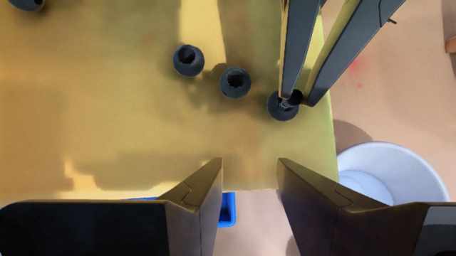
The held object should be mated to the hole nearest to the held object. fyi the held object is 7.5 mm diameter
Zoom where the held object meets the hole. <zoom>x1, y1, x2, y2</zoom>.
<zoom>240, 40, 340, 140</zoom>
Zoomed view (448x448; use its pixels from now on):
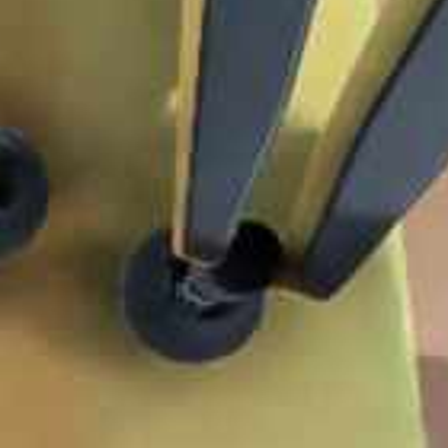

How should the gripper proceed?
Swing the held object's tail end 7.2° to the right and 8.3° toward the top of the picture, pivoting on its leading end. Then push it straight in.

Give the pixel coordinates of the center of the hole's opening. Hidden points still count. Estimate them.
(208, 280)

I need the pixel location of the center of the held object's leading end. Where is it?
(224, 267)

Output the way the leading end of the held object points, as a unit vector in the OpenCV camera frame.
[0.11, -0.05, 0.99]

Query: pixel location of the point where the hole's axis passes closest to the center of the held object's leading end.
(221, 270)

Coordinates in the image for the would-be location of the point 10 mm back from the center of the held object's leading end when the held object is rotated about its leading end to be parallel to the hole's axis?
(253, 245)

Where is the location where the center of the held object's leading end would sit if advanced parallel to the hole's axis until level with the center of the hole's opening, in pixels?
(211, 277)
